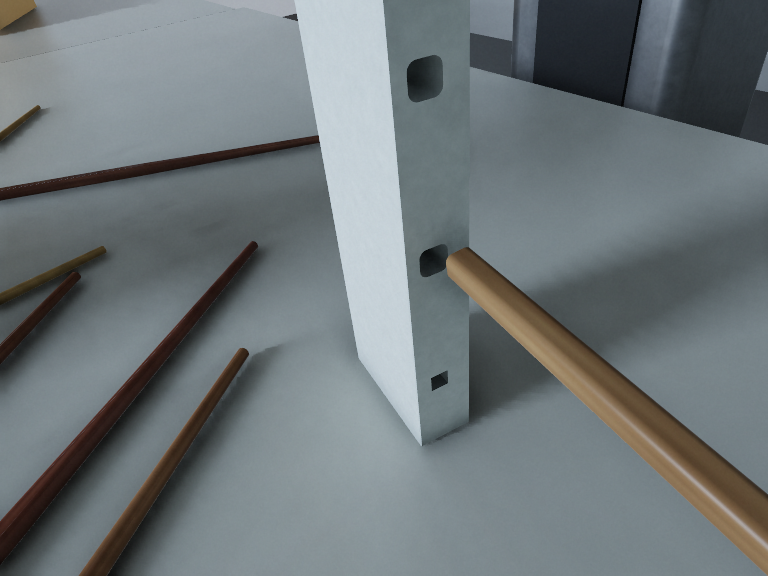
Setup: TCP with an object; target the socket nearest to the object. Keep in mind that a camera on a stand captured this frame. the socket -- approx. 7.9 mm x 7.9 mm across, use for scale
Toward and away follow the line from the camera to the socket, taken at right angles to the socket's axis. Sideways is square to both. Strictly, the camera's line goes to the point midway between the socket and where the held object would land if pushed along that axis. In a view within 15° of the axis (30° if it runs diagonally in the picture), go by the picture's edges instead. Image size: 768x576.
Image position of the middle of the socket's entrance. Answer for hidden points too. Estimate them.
(433, 260)
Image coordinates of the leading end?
(457, 260)
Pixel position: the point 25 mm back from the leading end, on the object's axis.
(528, 323)
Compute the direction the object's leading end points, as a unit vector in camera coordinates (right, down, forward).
[-0.45, -0.52, 0.72]
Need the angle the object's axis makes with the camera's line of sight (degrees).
47.4
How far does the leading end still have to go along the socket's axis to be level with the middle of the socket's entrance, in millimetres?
7.1 mm
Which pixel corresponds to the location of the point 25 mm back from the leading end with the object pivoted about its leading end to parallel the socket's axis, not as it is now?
(530, 322)
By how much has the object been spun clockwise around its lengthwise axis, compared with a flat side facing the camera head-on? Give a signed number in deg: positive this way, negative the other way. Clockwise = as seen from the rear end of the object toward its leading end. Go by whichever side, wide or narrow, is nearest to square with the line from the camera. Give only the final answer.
30.2
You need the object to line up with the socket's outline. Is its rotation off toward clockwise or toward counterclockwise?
It's off toward counterclockwise.
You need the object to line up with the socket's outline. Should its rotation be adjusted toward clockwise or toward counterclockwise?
It should be adjusted toward clockwise.
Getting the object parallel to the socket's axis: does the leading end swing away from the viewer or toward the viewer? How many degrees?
0.2 degrees toward
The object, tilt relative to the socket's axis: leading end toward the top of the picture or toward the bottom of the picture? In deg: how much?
0.9 degrees up
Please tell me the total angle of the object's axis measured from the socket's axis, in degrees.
0.9
